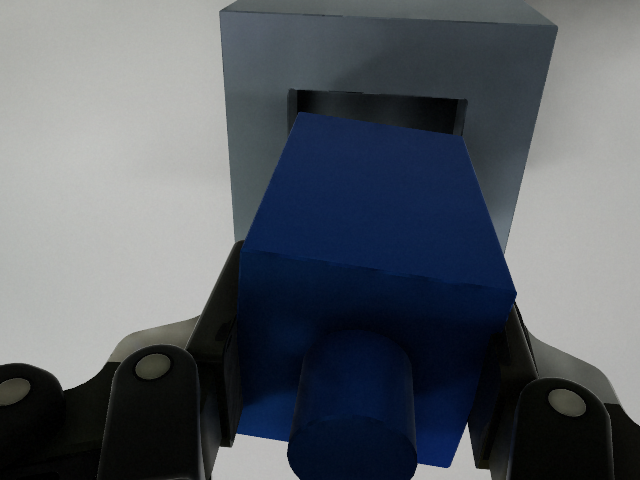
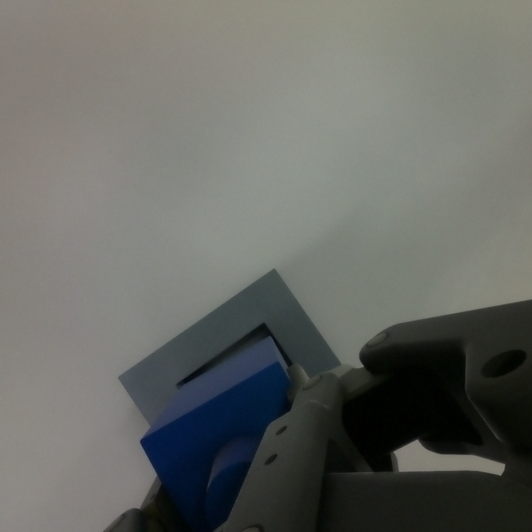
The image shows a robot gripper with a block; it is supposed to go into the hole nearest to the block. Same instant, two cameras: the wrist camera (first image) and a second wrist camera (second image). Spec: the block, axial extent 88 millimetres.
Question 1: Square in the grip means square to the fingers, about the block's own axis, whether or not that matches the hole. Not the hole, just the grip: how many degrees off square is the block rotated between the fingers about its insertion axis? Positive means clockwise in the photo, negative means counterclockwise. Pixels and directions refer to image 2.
6°

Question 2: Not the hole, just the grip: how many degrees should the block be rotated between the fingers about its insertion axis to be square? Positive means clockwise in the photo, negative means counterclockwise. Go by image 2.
-6°

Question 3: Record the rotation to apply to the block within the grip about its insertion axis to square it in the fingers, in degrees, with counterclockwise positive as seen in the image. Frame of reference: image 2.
+6°

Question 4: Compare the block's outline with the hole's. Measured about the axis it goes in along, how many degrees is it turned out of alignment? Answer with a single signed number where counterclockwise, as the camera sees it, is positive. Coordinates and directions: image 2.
-6 degrees

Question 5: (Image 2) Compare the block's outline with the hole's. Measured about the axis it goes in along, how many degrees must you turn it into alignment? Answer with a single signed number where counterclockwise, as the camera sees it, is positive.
+6 degrees

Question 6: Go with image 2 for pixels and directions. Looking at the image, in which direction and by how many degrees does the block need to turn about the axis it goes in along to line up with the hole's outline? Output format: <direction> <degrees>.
counterclockwise 6
